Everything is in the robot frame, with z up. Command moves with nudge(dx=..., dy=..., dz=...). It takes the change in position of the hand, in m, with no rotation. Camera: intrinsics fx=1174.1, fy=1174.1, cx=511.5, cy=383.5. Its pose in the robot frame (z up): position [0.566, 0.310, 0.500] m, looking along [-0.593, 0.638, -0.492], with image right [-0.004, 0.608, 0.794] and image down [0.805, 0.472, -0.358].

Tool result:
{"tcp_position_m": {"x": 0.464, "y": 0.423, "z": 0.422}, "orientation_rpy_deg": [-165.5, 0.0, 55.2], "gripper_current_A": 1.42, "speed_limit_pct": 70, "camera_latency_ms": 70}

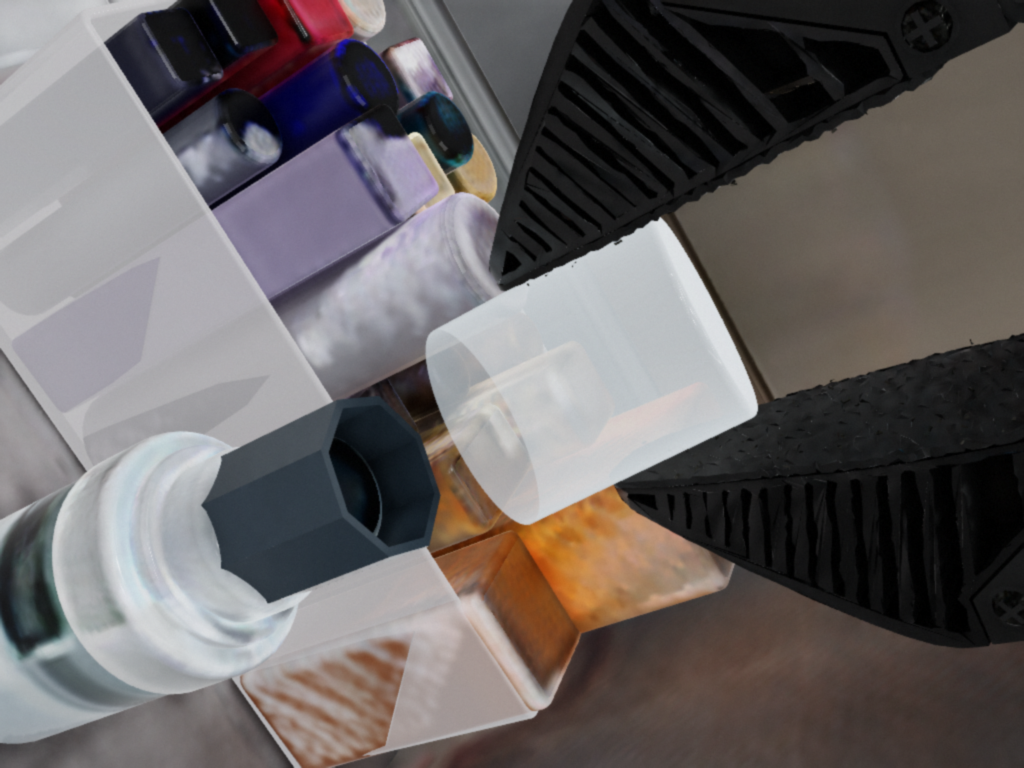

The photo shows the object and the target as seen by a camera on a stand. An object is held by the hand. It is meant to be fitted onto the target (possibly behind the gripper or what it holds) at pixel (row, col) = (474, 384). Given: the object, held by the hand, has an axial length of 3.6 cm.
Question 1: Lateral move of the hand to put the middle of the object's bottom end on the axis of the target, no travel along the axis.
nudge(dx=0.003, dy=-0.003, dz=0.000)
